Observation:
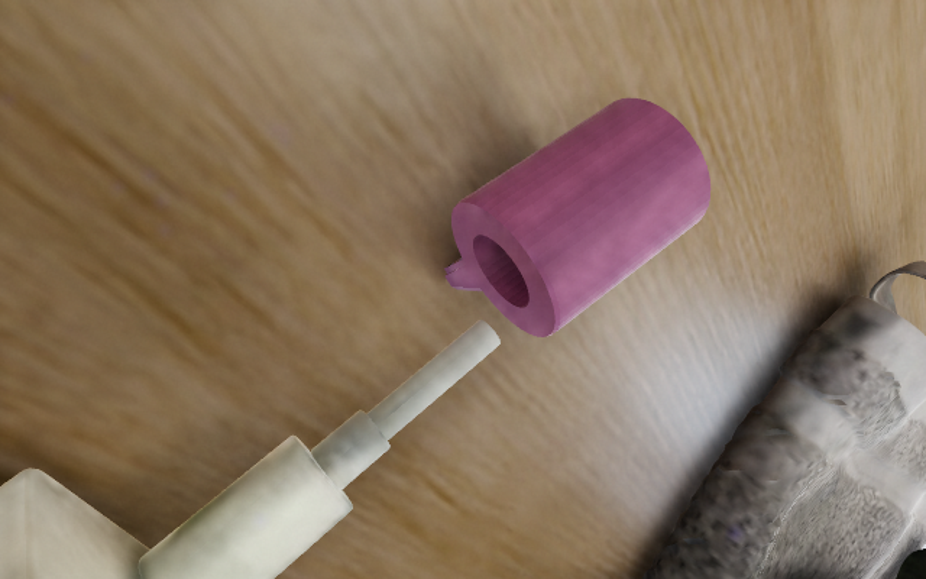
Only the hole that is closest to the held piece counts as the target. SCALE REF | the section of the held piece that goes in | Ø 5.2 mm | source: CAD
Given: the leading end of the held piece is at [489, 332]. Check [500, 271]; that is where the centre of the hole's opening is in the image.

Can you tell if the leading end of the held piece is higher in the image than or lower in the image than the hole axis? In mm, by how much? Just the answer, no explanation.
lower, 5.0 mm

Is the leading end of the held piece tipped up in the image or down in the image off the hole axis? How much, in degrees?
up, 3°

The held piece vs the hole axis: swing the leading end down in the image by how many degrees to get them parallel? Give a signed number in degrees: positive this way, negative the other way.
+3

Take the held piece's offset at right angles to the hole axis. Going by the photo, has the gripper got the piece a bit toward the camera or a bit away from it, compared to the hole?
A bit toward the camera, 1.0 mm.

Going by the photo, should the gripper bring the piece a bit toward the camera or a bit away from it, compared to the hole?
A bit away from the camera, 1.0 mm.

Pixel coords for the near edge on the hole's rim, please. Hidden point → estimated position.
[512, 260]

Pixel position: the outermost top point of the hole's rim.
[474, 236]

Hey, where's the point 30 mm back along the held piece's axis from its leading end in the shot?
[271, 514]

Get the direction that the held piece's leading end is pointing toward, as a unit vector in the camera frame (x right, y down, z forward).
[0.75, -0.60, 0.29]

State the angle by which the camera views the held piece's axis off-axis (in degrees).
74°

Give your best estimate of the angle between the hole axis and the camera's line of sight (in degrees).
69°

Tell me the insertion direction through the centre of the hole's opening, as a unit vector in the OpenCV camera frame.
[0.78, -0.55, 0.30]

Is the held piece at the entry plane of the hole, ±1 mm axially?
no

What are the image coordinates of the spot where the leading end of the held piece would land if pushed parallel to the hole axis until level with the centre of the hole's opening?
[527, 304]

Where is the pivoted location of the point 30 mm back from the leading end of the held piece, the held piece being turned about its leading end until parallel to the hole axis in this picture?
[260, 501]
